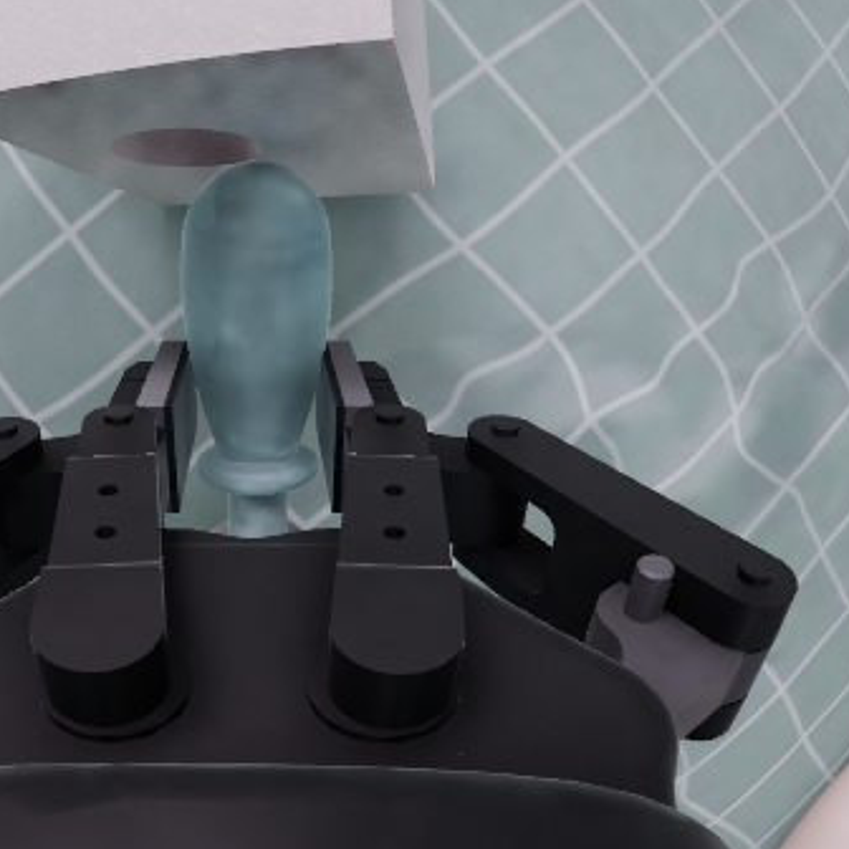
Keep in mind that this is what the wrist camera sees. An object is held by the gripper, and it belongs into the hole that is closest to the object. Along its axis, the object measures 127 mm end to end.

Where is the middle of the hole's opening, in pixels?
(185,149)
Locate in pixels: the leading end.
(256,160)
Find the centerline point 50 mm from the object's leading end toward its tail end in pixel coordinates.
(257,396)
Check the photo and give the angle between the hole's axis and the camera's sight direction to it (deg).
75°
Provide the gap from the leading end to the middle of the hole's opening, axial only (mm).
2.4 mm
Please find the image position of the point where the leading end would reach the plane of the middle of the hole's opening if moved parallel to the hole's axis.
(256,149)
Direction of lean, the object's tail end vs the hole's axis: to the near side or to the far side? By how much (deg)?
Far side, 9°
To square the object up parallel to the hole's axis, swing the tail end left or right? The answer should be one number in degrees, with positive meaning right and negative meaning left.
-1
